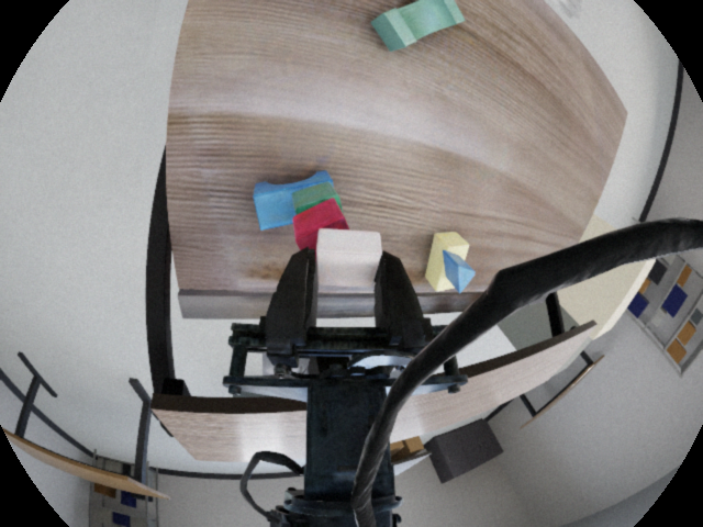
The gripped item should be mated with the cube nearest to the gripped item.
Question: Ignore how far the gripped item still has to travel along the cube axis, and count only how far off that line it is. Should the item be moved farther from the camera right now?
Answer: Yes
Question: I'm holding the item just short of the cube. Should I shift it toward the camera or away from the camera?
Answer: I should shift it away from the camera.
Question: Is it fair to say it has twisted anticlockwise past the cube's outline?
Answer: No
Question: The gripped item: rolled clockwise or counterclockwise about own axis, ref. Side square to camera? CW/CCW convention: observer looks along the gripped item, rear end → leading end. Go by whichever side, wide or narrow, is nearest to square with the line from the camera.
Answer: Clockwise
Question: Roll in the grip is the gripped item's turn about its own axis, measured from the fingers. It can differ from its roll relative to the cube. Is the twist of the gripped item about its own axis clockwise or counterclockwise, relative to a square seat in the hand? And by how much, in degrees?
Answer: Clockwise, 1°
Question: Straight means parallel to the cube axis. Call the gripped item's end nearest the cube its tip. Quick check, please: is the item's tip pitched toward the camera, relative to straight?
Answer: Yes
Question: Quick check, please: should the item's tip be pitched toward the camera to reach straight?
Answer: No
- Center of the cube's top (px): x=329, y=249
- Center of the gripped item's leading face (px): x=347, y=248
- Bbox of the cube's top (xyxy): [293, 216, 362, 279]
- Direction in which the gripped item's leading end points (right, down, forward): [0.00, -0.80, 0.60]
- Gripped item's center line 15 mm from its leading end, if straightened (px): x=354, y=264
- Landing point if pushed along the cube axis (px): x=343, y=240
